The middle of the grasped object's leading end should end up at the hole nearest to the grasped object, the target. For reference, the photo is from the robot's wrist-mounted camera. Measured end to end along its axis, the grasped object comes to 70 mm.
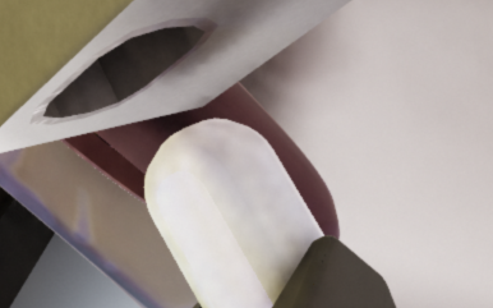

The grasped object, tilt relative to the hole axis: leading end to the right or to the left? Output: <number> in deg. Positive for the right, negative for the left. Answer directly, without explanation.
-3
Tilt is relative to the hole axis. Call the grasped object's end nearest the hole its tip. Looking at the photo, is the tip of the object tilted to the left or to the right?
To the left.
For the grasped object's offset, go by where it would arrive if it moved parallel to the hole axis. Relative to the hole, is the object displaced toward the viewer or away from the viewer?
Away from the viewer
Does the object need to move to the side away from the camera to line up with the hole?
No
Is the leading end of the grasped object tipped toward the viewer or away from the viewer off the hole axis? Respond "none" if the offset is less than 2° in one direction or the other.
toward
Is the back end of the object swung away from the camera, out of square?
Yes
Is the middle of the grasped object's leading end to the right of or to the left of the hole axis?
right
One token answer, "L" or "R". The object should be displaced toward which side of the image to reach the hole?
L
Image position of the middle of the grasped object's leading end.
(182, 131)
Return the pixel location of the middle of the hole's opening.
(123, 74)
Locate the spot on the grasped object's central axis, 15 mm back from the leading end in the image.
(226, 207)
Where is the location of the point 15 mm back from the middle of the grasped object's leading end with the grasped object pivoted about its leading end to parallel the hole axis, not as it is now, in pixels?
(221, 209)
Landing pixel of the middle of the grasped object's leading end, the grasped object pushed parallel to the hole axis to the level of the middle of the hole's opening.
(161, 91)
